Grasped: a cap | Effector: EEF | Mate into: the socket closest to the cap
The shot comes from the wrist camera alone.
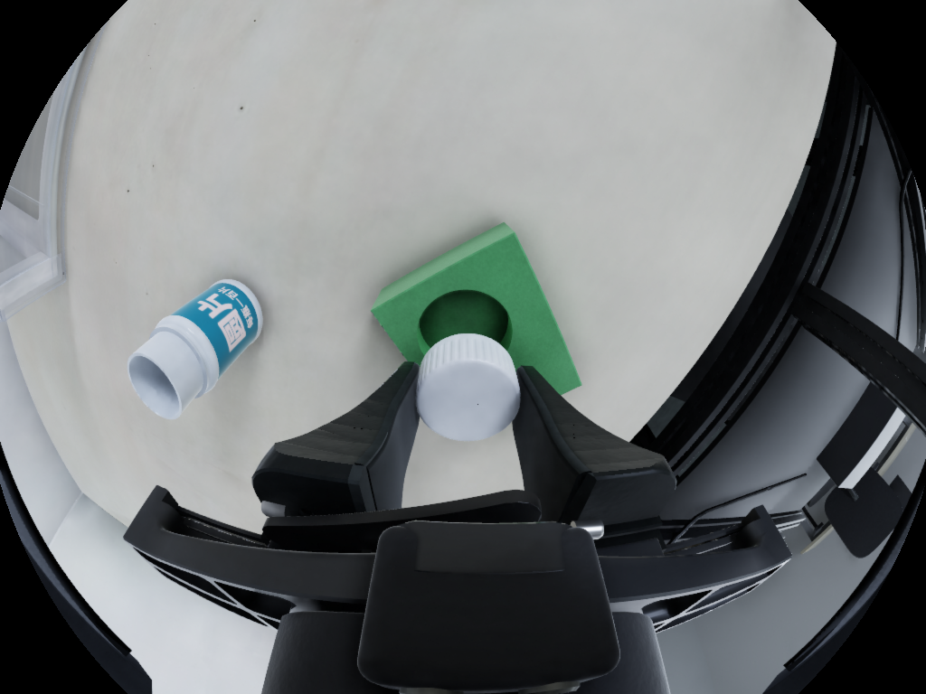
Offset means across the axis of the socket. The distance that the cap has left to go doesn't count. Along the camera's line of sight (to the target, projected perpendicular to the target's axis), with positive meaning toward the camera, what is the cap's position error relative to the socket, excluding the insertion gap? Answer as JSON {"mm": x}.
{"mm": -10}
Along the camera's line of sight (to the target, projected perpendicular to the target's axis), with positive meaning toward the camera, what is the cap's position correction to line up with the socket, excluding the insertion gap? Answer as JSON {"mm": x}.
{"mm": 10}
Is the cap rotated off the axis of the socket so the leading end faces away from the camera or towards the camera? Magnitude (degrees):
1.2 deg away
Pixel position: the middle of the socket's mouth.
(464, 334)
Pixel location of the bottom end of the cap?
(467, 375)
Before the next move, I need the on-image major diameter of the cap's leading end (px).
95
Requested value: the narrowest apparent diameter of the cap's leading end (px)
79
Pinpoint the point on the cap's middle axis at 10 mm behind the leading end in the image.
(467, 390)
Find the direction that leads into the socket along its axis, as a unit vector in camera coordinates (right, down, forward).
[-0.04, -0.50, 0.87]
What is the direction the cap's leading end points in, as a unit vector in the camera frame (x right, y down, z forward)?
[-0.02, -0.48, 0.88]
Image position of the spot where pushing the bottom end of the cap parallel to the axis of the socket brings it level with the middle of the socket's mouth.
(465, 357)
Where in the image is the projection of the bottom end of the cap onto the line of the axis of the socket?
(466, 351)
